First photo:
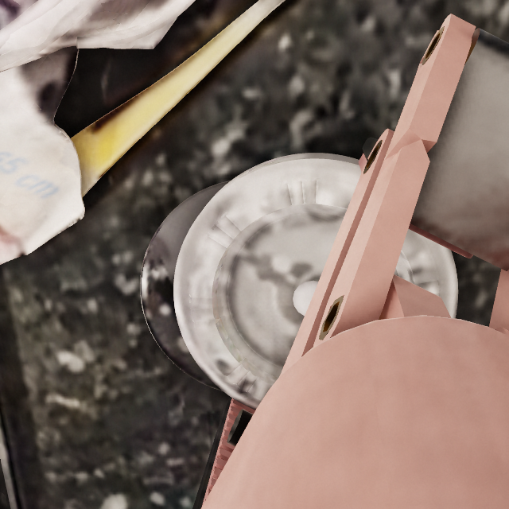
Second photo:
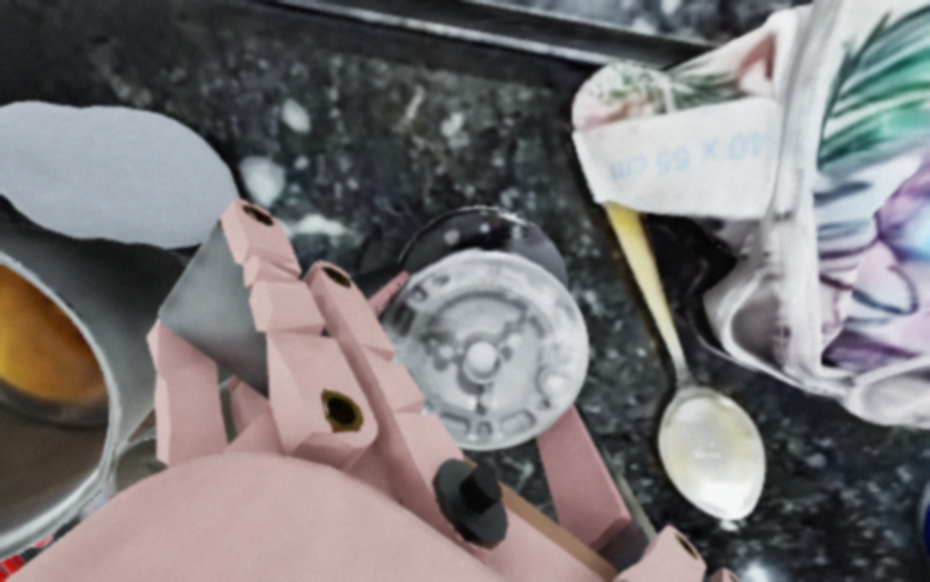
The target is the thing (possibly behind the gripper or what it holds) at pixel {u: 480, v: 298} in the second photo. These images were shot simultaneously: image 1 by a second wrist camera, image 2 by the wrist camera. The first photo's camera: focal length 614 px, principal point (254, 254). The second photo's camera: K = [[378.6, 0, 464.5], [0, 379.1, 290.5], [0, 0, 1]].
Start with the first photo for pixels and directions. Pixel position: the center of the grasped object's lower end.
(312, 285)
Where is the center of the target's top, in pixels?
(253, 295)
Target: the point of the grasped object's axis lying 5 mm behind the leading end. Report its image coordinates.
(312, 291)
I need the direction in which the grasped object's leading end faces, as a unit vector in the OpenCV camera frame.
[0.09, -0.30, 0.95]
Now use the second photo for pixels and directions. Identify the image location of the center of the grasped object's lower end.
(481, 345)
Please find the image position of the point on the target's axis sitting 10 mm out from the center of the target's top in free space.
(480, 306)
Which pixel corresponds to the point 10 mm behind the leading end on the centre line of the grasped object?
(481, 355)
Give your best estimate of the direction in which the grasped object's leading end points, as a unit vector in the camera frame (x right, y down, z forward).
[0.03, -0.22, 0.98]
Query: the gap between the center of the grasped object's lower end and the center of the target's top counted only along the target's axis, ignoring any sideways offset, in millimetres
5 mm
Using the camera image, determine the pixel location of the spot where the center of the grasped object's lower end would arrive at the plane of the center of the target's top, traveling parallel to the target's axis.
(481, 340)
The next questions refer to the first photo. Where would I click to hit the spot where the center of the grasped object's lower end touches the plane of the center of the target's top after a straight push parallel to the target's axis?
(311, 280)
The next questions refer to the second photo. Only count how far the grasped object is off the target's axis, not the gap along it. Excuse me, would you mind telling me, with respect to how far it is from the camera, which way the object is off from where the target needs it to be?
Too far from the camera
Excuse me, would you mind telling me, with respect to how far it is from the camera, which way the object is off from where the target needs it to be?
Too far from the camera
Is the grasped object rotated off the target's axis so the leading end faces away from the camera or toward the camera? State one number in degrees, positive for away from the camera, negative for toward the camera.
4.0
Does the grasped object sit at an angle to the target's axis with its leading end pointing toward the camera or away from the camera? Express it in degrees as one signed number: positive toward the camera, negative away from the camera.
-4.0
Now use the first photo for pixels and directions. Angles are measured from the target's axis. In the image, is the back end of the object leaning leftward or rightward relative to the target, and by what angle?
Leftward, 3.8°
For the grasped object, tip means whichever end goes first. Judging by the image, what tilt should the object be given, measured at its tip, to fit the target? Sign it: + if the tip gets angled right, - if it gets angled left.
-3.8°
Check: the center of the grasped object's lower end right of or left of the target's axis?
Right
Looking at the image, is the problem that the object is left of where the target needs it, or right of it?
It's right of it.
